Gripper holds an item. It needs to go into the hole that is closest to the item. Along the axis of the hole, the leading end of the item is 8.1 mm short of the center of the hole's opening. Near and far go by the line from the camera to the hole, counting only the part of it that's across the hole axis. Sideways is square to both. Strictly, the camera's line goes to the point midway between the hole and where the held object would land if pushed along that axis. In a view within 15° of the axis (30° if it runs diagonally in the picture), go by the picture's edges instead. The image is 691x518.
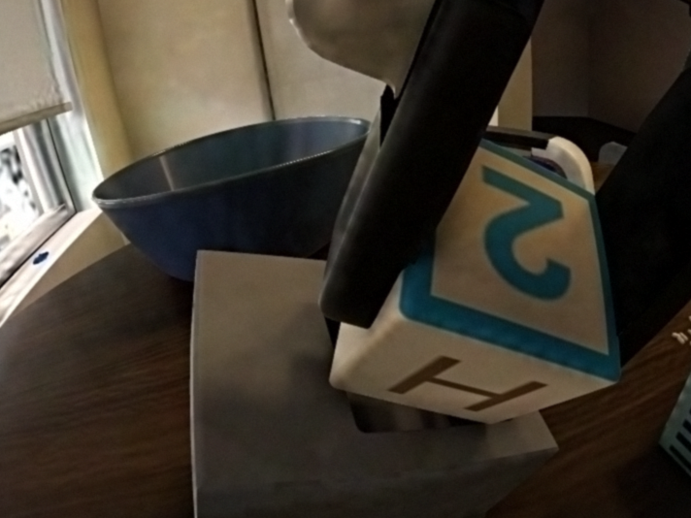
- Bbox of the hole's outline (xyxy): [317, 294, 515, 433]
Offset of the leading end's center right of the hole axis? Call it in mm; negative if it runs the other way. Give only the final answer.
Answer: -1.1
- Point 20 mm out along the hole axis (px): [461, 273]
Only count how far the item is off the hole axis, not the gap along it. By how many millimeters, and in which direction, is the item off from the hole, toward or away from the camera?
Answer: 1.1 mm toward the camera
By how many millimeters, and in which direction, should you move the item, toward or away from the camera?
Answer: 1.1 mm away from the camera
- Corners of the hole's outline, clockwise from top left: [317, 294], [451, 305], [515, 420], [358, 433]
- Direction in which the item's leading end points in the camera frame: [-0.25, 0.36, 0.90]
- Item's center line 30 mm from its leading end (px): [527, 237]
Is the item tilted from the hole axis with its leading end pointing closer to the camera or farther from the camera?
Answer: Farther
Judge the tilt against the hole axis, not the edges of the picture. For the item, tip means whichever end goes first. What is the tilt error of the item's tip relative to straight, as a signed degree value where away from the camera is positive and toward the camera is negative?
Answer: +23.5°
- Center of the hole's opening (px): [415, 356]
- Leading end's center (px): [425, 325]
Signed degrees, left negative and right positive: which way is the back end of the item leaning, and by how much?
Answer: +11.6°
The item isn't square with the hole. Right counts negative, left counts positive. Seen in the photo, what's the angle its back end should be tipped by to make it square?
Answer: 11.6°
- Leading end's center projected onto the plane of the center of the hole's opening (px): [408, 356]
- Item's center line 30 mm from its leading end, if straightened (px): [504, 174]
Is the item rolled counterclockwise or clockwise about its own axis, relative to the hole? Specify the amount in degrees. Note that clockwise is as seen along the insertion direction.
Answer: Clockwise, 17.2°
